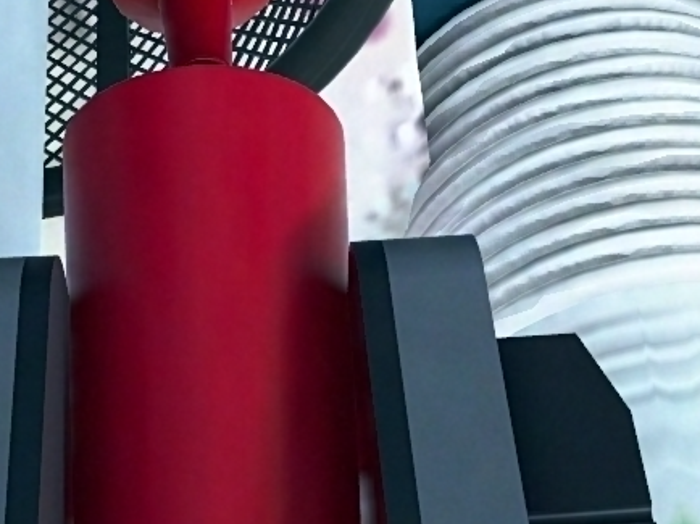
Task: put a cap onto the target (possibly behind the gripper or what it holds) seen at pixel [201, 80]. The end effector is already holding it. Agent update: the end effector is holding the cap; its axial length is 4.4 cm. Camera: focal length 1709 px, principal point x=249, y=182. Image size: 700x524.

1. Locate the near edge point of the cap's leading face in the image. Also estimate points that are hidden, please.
x=200, y=62
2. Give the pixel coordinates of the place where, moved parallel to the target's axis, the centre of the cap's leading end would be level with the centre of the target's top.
x=201, y=81
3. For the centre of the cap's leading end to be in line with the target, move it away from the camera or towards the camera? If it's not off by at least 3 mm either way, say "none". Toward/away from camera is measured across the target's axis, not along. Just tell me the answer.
none
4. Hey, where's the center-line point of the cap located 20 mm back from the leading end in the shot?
x=214, y=442
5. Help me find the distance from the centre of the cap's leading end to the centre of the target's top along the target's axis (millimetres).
5.7 mm
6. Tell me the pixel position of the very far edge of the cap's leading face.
x=206, y=215
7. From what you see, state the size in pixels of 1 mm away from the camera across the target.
11.3
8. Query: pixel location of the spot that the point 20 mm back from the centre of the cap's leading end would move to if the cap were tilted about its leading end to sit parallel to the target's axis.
x=212, y=405
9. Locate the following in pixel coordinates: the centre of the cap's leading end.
x=203, y=144
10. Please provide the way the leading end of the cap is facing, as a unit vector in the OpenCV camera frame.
[-0.04, -0.85, 0.52]
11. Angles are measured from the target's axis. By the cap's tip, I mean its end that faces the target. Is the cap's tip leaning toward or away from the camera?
It's leaning toward the camera.
